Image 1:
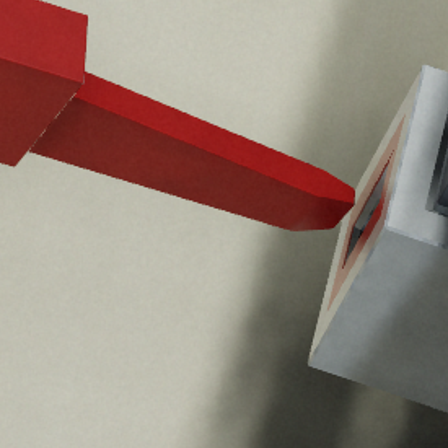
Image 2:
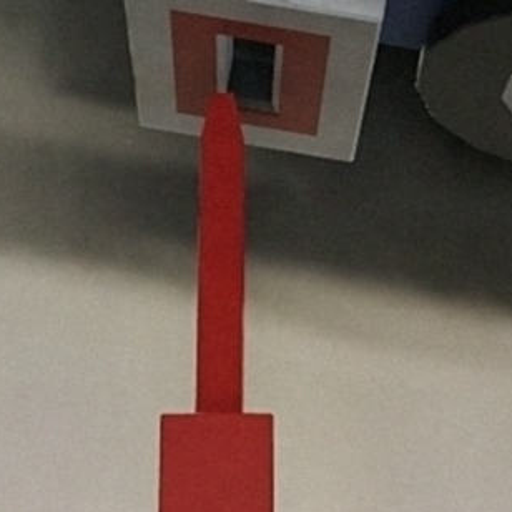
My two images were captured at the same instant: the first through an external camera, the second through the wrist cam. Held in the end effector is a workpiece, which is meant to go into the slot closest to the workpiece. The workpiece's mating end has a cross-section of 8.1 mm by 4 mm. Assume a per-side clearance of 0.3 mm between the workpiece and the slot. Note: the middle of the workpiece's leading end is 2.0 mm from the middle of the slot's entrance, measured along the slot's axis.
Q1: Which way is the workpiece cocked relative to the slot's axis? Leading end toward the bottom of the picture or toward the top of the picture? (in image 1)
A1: up
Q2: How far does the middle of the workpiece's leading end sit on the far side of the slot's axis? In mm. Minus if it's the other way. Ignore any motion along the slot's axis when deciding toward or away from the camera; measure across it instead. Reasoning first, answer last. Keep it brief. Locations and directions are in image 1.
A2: Image 1: leading end at [343, 210], slot at [367, 213]
Image 2: leading end at [223, 109], slot at [248, 75]
Let g be the gap along the axis, d the offset away from image 1's camera, and s the offset downward in image 1
s ≈ 0.5 mm
In image 1 it looks 2.5 mm out along the axis: 0.99 g + 0.11 d = 2.5
In image 2 it looks -1.7 mm across the axis (right is positive): -0.52 d + 0.85 s = -1.7
Solving: g = 2.1 mm, d = 4.1 mm
=> +4.1
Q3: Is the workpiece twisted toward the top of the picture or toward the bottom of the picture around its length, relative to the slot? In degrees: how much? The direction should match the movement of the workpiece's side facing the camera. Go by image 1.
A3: up, 3 deg
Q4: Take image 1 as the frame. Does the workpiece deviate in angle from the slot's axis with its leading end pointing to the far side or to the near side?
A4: far side
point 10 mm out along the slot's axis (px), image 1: [279, 183]
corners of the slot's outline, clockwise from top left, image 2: [222, 37], [278, 47], [272, 110], [221, 101]
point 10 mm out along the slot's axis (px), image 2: [229, 179]
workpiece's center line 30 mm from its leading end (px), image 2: [221, 402]
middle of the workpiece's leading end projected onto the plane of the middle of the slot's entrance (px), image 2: [227, 88]
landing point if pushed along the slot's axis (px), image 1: [361, 216]
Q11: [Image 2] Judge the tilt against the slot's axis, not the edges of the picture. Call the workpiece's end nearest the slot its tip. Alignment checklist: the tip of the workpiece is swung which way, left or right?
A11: left
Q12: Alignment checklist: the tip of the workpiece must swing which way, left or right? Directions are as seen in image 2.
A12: right
